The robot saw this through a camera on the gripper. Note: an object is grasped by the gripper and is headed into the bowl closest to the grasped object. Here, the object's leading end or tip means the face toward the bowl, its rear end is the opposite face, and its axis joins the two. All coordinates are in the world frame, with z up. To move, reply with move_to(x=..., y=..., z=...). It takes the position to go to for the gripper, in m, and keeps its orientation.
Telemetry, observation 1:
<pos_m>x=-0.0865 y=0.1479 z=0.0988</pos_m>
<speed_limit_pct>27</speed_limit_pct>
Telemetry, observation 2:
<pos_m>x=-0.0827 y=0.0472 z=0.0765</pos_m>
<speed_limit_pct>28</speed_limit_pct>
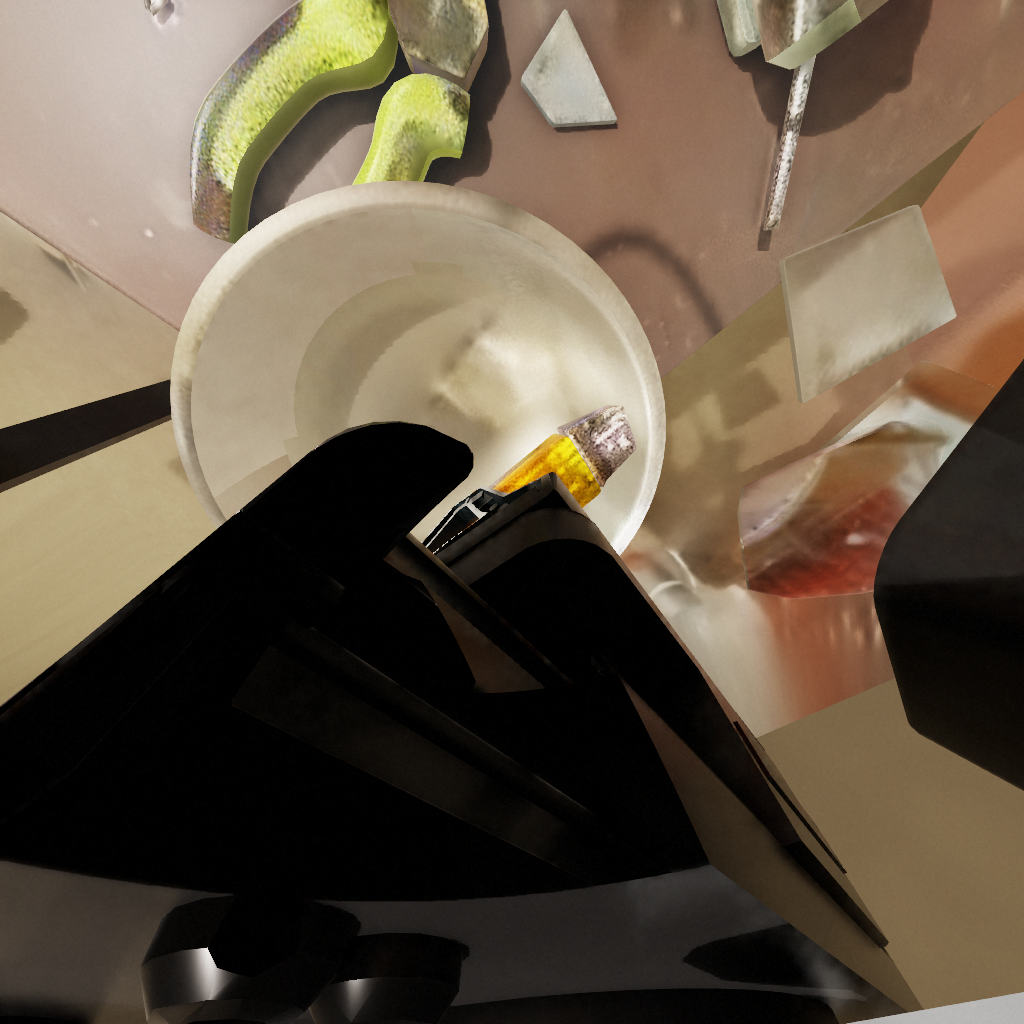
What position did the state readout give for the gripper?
x=-0.0827 y=0.0472 z=0.0765

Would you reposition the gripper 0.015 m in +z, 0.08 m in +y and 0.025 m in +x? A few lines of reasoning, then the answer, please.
Now at x=-0.0827 y=0.0472 z=0.0765
Move by x=0.0250 y=0.0800 z=0.0150
x: -0.0827 + 0.0250 = -0.0577
y: 0.0472 + 0.0800 = 0.1272
z: 0.0765 + 0.0150 = 0.0915
Final answer: move_to(x=-0.0577, y=0.1272, z=0.0915)

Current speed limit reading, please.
28%

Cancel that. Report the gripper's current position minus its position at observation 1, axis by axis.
x=0.0038 y=-0.1007 z=-0.0223

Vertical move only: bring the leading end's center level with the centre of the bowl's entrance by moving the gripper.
move_to(x=-0.0827, y=0.0472, z=0.0641)
